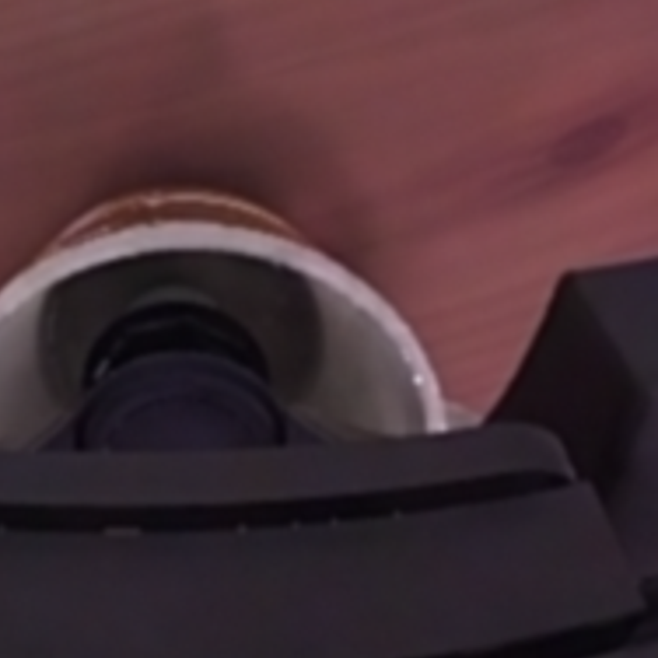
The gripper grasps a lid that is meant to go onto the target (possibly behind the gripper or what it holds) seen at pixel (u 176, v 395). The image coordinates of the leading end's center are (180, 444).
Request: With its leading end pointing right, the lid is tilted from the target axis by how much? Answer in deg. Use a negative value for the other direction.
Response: 0
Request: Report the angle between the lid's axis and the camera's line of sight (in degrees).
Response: 30°
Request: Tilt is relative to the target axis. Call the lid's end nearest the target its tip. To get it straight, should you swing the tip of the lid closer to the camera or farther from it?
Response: farther
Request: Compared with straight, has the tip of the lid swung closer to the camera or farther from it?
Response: closer
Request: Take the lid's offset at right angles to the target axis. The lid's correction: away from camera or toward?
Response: Toward the camera.
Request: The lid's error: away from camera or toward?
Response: Away from the camera.
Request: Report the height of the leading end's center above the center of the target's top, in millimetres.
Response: 17.3 mm
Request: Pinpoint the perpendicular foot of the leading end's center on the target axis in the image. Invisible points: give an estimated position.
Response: (177, 431)
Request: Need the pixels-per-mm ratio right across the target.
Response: 5.5
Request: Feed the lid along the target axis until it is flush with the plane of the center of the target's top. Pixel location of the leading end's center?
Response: (178, 407)
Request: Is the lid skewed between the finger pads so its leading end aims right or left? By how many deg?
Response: Can't tell exactly from this view: somewhere between 23° left and 33° right. I'd look again from closer, or from another side.
